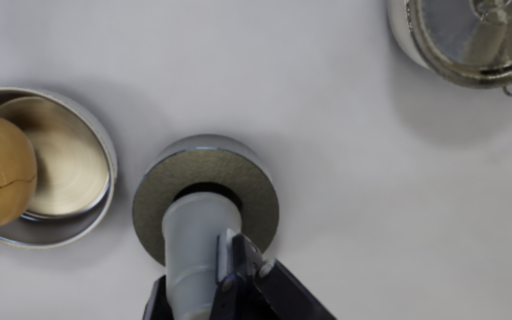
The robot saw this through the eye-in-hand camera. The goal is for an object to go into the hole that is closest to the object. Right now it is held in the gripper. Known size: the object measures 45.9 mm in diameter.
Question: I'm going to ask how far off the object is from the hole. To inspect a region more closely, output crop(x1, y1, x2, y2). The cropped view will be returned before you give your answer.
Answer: crop(90, 100, 310, 320)
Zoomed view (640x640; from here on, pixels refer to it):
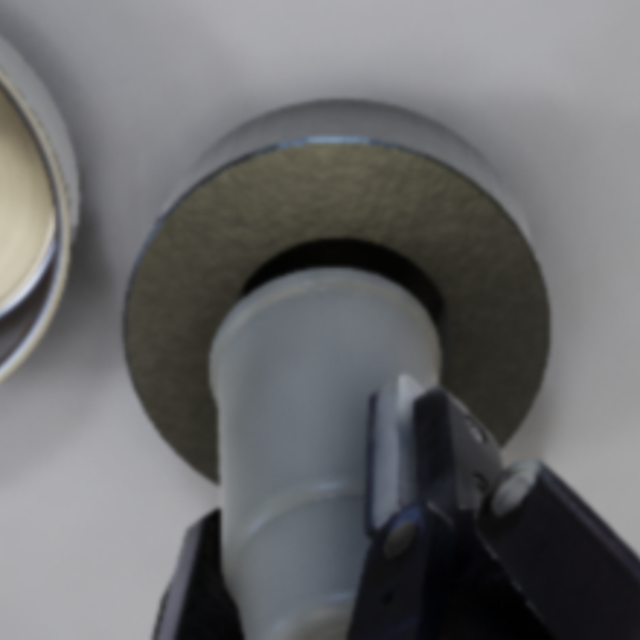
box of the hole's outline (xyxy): [227, 237, 451, 437]
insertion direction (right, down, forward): [-0.08, -0.33, 0.94]
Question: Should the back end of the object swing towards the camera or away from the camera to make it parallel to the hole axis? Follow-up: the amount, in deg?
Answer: 10.5 deg towards
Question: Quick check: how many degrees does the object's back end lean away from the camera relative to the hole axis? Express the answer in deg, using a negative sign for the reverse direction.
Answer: +10.5
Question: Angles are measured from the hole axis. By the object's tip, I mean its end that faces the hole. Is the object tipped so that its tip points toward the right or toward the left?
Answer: Its tip points toward the left.
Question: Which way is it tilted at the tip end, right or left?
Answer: left
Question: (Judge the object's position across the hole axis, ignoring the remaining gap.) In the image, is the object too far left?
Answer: Yes
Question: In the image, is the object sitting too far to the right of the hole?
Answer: No
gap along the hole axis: 7 mm
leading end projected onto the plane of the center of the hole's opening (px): [328, 341]
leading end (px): [326, 357]
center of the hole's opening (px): [340, 340]
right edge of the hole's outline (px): [450, 349]
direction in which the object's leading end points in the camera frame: [-0.17, -0.50, 0.85]
